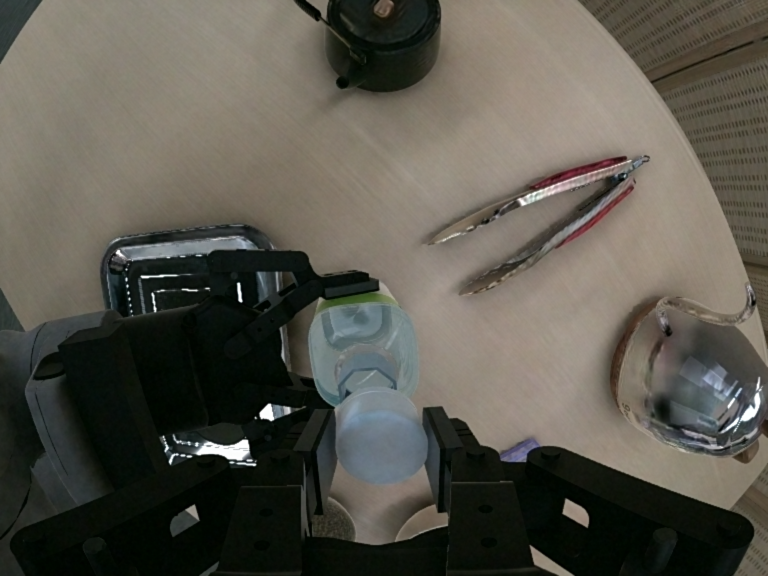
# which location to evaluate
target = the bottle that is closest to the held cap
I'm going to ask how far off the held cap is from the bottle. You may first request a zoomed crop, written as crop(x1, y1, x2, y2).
crop(310, 330, 460, 480)
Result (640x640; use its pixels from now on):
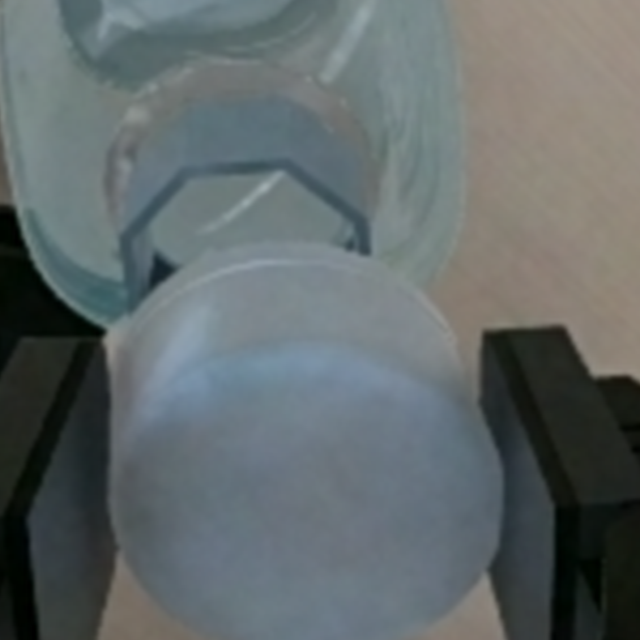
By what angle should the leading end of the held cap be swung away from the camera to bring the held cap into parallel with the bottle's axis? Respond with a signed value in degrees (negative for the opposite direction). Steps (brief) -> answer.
If it were straight, the held cap would be seen about 33° from end-on
It's seen about 31° from end-on
Its tail end leans 33 - 31 = 2° towards the camera, so its leading end points away from the camera
=> -2
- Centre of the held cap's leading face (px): [287, 397]
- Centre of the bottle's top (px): [246, 274]
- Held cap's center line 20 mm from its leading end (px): [286, 524]
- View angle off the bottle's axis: 28°
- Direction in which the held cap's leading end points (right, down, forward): [-0.01, -0.16, 0.99]
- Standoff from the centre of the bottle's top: 22.9 mm
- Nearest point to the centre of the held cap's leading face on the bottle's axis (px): [241, 392]
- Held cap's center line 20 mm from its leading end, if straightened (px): [289, 531]
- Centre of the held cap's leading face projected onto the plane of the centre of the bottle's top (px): [286, 279]
